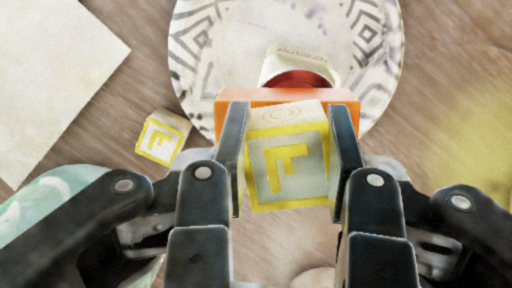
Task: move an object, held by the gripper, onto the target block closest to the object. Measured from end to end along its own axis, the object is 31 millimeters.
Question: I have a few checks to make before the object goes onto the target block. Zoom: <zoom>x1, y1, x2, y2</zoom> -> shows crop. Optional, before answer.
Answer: <zoom>160, 30, 410, 280</zoom>
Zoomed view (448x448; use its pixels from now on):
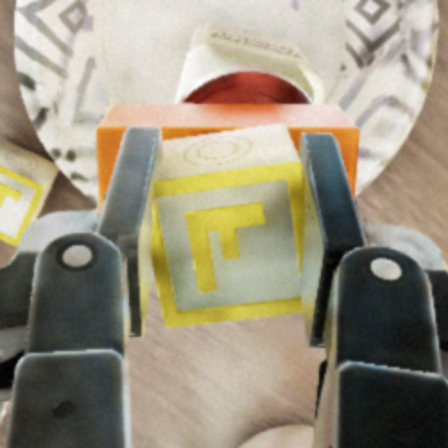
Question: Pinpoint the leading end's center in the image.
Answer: (227, 194)
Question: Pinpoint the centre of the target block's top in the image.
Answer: (225, 188)
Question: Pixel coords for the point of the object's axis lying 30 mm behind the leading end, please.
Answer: (229, 247)
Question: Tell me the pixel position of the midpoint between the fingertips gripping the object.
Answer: (226, 171)
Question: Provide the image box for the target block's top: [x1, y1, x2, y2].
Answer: [94, 126, 362, 248]
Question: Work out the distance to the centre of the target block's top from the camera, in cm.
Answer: 15.8 cm
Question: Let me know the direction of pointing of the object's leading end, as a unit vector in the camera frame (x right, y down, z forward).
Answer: [0.06, -0.34, 0.94]
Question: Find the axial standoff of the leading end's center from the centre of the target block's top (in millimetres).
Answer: 4.4 mm
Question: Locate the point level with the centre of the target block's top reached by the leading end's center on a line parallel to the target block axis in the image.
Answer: (227, 188)
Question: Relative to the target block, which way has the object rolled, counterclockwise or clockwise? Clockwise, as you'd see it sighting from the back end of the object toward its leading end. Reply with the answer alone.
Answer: counterclockwise
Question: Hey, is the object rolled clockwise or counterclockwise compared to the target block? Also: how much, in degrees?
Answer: counterclockwise, 9 deg
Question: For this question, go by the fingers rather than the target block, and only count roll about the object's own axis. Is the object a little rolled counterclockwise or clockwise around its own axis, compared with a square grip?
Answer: counterclockwise
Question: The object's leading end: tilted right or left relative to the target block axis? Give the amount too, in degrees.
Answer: right, 1 deg
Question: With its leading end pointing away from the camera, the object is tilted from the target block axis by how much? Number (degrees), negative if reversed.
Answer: 0
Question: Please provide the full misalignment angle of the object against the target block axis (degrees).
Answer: 1 deg
